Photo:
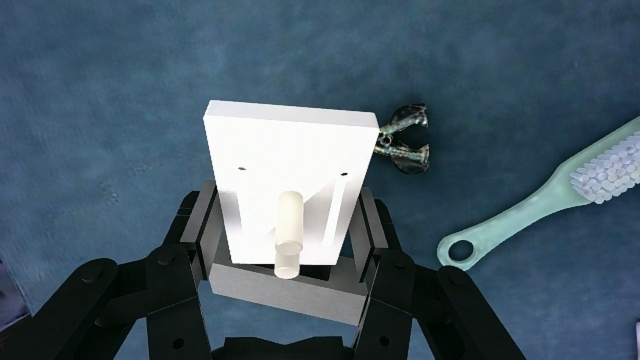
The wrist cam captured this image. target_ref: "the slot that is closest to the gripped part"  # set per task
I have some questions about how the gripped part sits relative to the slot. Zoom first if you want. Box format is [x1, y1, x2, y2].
[90, 20, 430, 360]
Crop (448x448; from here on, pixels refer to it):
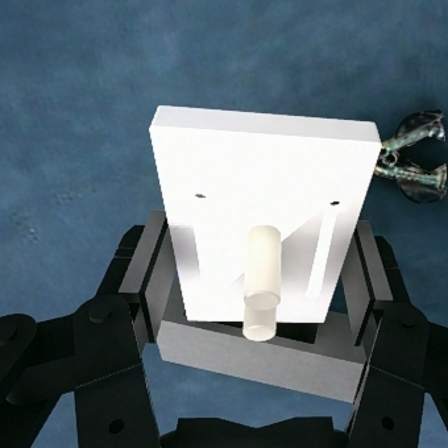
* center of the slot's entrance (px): (251, 318)
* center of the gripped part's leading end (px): (257, 311)
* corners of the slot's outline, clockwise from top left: (192, 294), (319, 321), (315, 344), (182, 315)
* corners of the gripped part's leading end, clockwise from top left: (191, 299), (322, 302), (323, 323), (187, 320)
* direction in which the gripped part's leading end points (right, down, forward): [-0.12, 0.69, 0.72]
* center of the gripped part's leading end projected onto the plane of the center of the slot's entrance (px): (257, 318)
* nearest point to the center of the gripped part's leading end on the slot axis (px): (251, 311)
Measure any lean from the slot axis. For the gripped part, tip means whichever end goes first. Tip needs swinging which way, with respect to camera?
Toward the camera.
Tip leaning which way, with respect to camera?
Away from the camera.
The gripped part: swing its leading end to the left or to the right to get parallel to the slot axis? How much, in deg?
1° right
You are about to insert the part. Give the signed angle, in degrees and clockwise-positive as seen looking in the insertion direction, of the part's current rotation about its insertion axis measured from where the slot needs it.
-13°
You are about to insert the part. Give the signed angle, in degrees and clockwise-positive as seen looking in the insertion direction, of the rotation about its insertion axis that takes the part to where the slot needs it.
+13°
